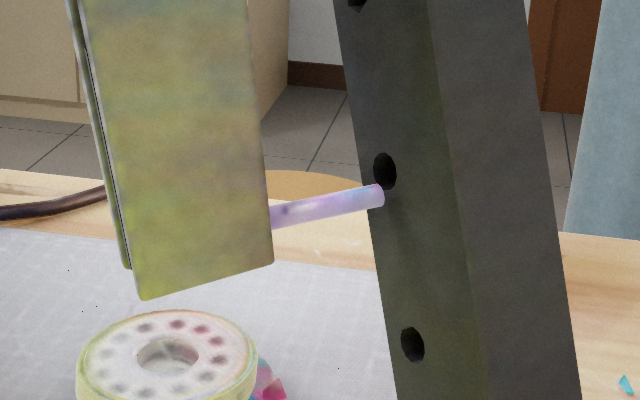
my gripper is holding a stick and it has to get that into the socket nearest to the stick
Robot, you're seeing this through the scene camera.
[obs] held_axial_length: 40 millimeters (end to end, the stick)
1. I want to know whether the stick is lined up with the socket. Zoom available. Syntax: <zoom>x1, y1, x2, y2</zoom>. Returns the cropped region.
<zoom>270, 60, 470, 260</zoom>
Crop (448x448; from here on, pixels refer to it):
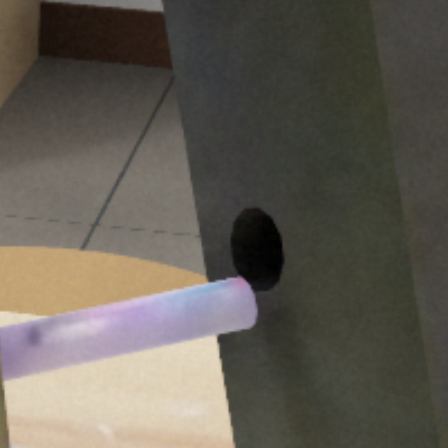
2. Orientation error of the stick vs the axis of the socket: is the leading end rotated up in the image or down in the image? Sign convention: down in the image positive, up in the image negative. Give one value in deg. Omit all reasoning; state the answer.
0
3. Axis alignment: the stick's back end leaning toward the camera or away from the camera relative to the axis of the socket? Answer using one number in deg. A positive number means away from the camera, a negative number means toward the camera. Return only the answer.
10
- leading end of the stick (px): [245, 302]
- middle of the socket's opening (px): [256, 250]
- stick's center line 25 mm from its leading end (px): [19, 351]
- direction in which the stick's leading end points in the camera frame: [0.92, -0.20, 0.34]
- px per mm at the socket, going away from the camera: 5.4
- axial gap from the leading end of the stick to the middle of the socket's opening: 2.8 mm
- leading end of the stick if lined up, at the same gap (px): [234, 254]
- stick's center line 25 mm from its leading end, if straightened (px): [36, 347]
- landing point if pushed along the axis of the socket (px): [267, 297]
